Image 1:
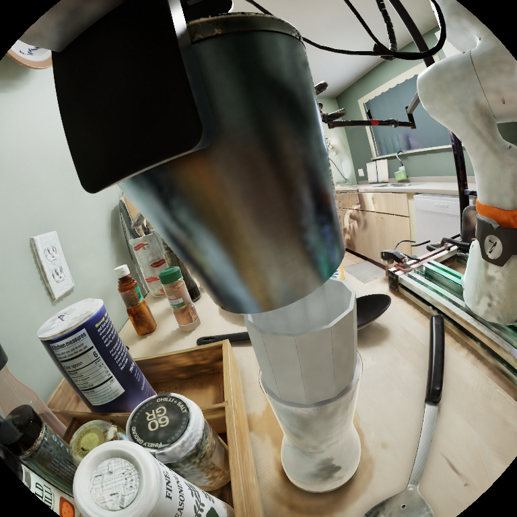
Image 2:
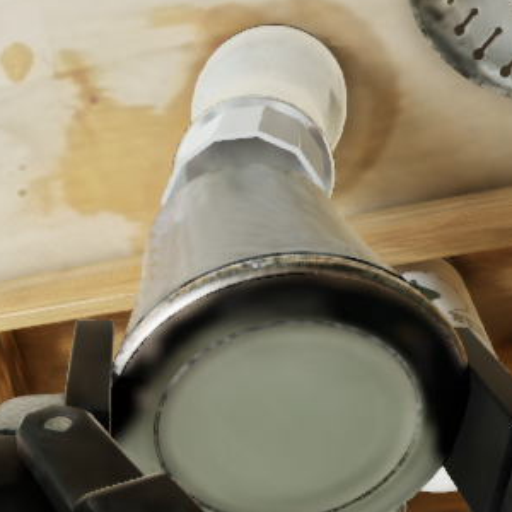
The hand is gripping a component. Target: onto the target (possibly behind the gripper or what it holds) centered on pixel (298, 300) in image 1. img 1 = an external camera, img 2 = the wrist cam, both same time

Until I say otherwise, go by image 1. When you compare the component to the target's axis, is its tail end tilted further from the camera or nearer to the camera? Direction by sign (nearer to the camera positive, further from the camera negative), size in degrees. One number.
10.9

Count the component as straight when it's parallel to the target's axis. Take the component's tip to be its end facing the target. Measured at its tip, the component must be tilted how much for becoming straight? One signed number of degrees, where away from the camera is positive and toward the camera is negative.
-10.9°

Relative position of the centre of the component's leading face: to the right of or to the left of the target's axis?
Left

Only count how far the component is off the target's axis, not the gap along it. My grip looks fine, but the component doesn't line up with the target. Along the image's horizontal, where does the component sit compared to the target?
To the left of it.

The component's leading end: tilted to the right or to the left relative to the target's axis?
Right

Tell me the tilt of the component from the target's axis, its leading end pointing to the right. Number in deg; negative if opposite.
9.9

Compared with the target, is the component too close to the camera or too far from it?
Too close

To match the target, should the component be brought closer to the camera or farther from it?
Farther

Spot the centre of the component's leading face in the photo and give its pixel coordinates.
[274, 260]

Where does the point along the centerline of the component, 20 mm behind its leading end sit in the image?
[249, 206]

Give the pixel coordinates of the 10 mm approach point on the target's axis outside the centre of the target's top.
[294, 275]

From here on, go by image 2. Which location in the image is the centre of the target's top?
[242, 213]

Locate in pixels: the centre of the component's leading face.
[244, 257]

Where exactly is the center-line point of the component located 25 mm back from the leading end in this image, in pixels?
[258, 315]

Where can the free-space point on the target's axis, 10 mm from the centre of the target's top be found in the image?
[239, 225]

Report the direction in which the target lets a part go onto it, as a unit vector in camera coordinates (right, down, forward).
[0.20, -0.42, 0.89]

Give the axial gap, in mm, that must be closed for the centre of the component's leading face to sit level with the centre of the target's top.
17.1 mm

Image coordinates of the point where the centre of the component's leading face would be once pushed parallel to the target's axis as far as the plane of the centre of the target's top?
[249, 234]

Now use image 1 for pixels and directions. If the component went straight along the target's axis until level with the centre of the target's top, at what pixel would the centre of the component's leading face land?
[284, 305]

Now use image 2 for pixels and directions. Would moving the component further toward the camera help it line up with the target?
Yes

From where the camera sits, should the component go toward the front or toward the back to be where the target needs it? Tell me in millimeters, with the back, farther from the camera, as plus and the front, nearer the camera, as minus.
-5.0 mm

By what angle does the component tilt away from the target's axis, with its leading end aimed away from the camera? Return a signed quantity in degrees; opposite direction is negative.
-7.4

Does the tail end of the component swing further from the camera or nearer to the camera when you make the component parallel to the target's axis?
Nearer
